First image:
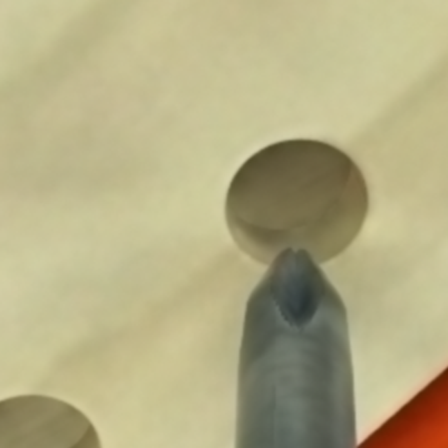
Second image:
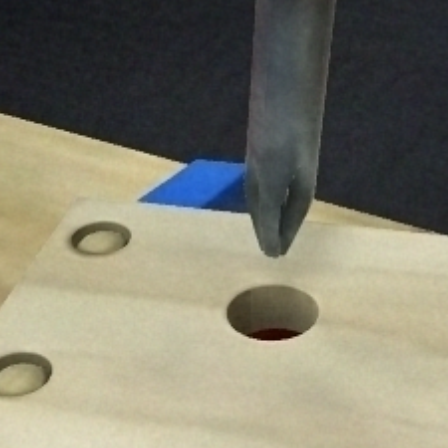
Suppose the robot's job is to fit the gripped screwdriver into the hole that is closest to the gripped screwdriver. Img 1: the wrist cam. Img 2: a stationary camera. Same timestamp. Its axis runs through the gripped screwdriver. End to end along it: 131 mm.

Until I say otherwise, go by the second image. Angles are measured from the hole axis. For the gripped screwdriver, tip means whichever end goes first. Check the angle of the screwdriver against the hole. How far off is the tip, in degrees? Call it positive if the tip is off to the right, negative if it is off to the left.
-5°
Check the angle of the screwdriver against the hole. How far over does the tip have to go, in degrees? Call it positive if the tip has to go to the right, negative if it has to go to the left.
+5°
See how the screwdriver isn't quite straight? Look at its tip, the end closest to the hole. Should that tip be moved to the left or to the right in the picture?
Right
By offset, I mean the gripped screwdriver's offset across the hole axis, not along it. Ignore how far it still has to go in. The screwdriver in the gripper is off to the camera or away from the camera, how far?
To the camera, 2.6 mm.
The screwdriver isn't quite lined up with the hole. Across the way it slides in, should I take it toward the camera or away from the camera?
away
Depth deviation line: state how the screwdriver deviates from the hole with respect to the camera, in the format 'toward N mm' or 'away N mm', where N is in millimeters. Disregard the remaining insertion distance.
toward 2.6 mm
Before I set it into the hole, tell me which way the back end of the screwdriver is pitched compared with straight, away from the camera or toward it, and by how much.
Toward the camera by 8°
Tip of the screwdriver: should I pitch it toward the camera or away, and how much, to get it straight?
Toward, 8°
